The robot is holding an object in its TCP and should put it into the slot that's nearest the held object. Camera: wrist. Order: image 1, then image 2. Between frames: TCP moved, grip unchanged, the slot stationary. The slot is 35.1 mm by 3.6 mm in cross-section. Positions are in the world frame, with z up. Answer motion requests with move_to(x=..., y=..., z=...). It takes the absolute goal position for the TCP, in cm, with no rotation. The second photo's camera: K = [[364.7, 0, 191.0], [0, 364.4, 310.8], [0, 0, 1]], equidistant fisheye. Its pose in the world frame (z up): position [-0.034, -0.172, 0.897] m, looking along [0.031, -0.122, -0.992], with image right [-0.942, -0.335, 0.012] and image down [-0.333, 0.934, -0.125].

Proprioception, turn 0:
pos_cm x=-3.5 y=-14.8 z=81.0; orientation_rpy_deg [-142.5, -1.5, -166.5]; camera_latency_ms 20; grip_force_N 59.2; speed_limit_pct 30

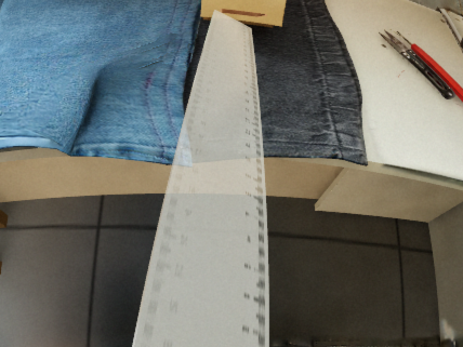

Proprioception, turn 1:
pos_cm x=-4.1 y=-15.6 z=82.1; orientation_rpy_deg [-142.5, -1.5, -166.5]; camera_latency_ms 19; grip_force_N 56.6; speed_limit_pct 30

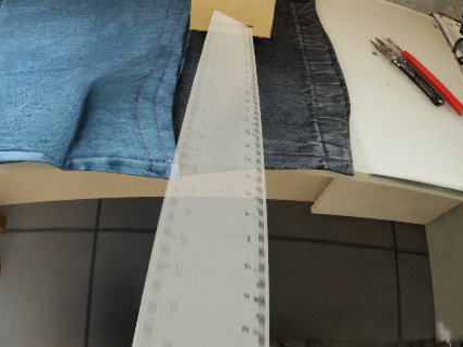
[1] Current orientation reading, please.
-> [-142.5, -1.5, -166.5]

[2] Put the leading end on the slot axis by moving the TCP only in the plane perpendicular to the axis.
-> move_to(x=-4.2, y=-15.3, z=81.6)
